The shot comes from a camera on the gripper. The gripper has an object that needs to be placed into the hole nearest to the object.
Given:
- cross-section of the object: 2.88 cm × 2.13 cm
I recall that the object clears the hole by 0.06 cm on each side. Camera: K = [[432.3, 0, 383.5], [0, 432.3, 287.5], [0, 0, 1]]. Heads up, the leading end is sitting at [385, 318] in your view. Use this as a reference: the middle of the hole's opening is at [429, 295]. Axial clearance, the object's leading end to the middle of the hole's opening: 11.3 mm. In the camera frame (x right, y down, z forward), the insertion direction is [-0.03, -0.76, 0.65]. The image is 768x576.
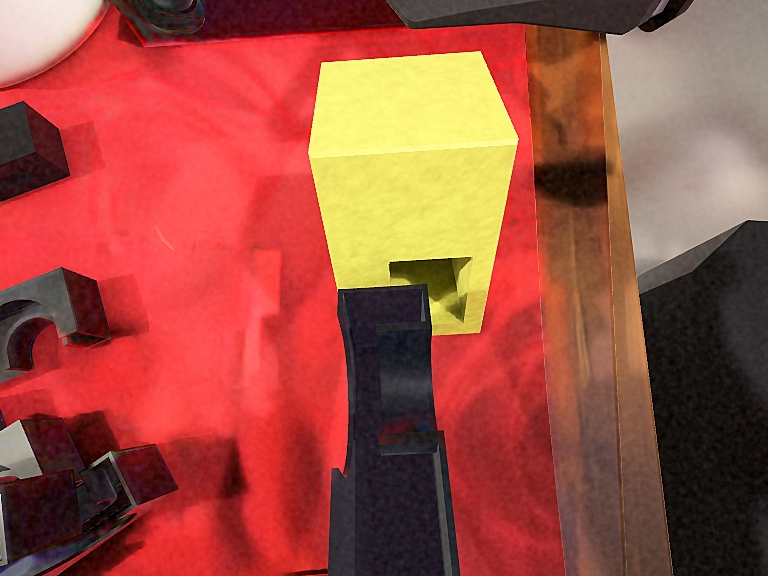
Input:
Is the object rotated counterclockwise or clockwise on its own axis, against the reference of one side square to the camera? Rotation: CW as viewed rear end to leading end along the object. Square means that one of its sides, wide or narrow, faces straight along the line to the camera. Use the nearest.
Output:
counterclockwise
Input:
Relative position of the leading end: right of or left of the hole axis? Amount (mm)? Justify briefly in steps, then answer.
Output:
Leading end at [385, 318], hole at [429, 295]
Gap along the axis ≈ 11.3 mm
Pushed straight in, it lands at [384, 286]
Its miss has a component of 44.1 px left
Scale that way ≈ 3.49 px/mm
Offset = 44.1 / 3.49 = 12.6 mm
Final answer: left, 12.6 mm
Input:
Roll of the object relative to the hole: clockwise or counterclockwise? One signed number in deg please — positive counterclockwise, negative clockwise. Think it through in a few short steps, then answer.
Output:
Across its leading end, its midline runs from [345, 320] to [425, 316]
Matched to the hole, that would run from [345, 320] to [425, 316]
So it's rolled about 0°
Final answer: 0
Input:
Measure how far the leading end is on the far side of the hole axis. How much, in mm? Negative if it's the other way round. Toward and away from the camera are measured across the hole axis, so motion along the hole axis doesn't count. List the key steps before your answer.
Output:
Leading end at [385, 318], hole at [429, 295]
Gap along the axis ≈ 11.3 mm
Pushed straight in, it lands at [384, 286]
Its miss has a component of 12.9 px toward the camera
Scale that way ≈ 2.24 px/mm
Offset = 12.9 / 2.24 = 5.8 mm
Final answer: -5.8
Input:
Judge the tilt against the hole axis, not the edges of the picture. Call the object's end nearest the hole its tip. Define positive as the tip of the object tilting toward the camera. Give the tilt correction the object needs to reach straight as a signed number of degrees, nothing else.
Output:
-4
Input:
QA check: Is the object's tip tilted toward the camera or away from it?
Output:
The tip is tilted 4° toward the camera.
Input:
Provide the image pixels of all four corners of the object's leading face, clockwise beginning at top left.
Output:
[338, 289], [427, 283], [424, 342], [351, 346]
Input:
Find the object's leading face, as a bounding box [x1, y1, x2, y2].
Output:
[338, 283, 427, 346]
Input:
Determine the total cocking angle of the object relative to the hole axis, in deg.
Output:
4 degrees
